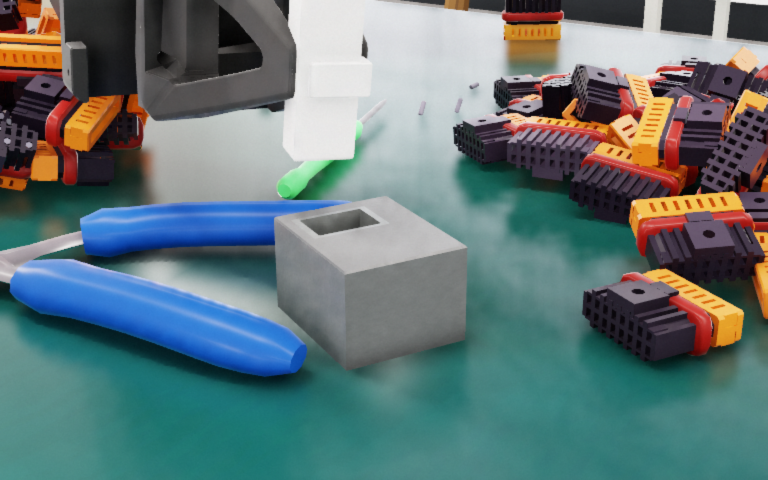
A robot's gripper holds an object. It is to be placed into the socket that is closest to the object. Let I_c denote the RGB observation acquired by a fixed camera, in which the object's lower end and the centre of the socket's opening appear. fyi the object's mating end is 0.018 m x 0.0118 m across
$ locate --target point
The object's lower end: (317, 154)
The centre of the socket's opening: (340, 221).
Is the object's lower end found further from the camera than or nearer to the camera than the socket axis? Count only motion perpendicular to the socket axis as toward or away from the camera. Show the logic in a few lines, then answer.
Leading end at (317, 154), socket at (340, 221)
Gap along the axis ≈ 18.1 mm
Pushed straight in, it lands at (319, 213)
Its miss has a component of 9.1 px further from the camera
Scale that way ≈ 1.24 px/mm
Offset = 9.1 / 1.24 = 7.3 mm
Answer: Further

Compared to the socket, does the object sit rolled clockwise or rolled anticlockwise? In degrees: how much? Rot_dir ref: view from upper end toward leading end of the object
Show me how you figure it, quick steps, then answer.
Across its leading end, its midline runs from (287, 155) to (347, 153)
Matched to the socket, that would run from (289, 157) to (345, 151)
So it's rolled about 9° clockwise
Answer: Clockwise, 9°

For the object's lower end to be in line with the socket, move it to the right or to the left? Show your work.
Leading end at (317, 154), socket at (340, 221)
Gap along the axis ≈ 18.1 mm
Pushed straight in, it lands at (319, 213)
Its miss has a component of 20.2 px to the left
Scale that way ≈ 3.45 px/mm
Offset = 20.2 / 3.45 = 5.9 mm
Answer: Right

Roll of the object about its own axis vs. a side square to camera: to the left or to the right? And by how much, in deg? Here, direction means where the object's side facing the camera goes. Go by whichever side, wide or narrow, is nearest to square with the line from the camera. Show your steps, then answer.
Across its leading end, its midline runs from (287, 155) to (347, 153)
Square to the camera, that would run from (286, 152) to (349, 156)
So it's rolled about 18° to the right
Answer: Right, 18°

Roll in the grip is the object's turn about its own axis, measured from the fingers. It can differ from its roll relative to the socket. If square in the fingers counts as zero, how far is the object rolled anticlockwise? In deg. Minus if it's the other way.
-8

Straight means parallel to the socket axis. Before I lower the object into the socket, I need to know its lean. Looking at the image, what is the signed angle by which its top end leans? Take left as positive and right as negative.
-5°

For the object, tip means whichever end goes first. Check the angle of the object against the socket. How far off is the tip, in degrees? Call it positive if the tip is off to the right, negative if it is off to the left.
-5°
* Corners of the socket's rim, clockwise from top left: (299, 220), (359, 208), (381, 223), (319, 235)
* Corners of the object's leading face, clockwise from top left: (282, 148), (341, 146), (354, 159), (293, 162)
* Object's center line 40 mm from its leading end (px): (326, 16)
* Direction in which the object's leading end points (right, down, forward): [-0.08, 0.92, 0.40]
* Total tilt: 5°
